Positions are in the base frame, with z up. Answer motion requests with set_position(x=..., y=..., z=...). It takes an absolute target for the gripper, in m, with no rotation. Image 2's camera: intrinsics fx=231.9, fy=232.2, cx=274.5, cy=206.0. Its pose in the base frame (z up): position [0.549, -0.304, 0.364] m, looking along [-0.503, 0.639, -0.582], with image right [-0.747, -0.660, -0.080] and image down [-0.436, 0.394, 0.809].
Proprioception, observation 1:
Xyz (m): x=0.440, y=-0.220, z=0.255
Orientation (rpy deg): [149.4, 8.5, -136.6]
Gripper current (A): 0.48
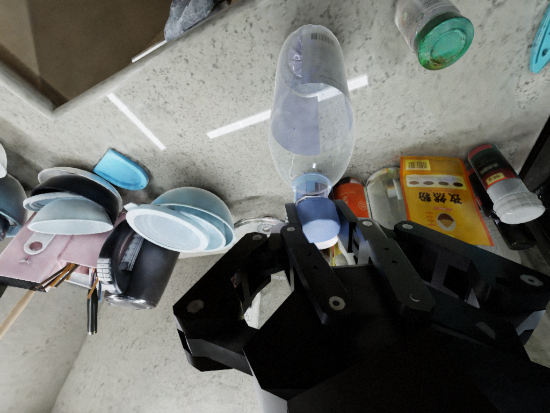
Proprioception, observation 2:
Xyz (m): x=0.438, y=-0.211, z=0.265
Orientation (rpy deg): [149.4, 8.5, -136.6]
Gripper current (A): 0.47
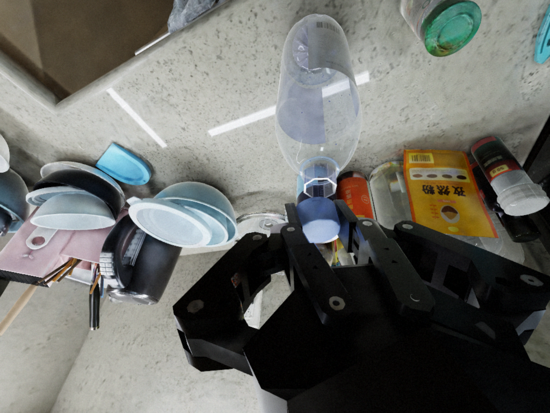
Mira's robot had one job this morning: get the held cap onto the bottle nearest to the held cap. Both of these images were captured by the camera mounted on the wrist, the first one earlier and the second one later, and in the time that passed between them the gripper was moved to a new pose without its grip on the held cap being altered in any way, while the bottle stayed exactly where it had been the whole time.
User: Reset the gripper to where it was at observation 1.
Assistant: set_position(x=0.440, y=-0.220, z=0.255)
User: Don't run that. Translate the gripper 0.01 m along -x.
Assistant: set_position(x=0.428, y=-0.211, z=0.265)
